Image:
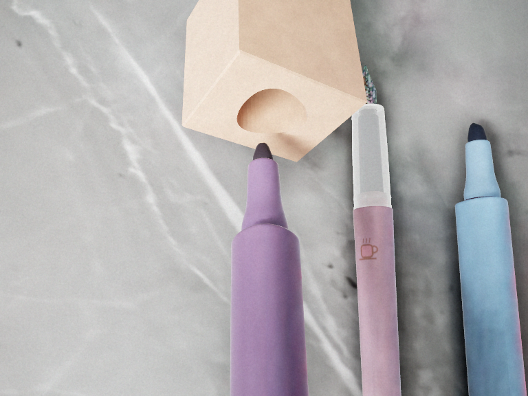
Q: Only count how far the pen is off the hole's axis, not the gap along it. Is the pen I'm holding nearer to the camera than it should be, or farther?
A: It's farther than it should be.
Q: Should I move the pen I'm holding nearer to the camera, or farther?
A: I should move it nearer.
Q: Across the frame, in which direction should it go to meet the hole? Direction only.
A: right
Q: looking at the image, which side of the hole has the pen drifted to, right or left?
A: left
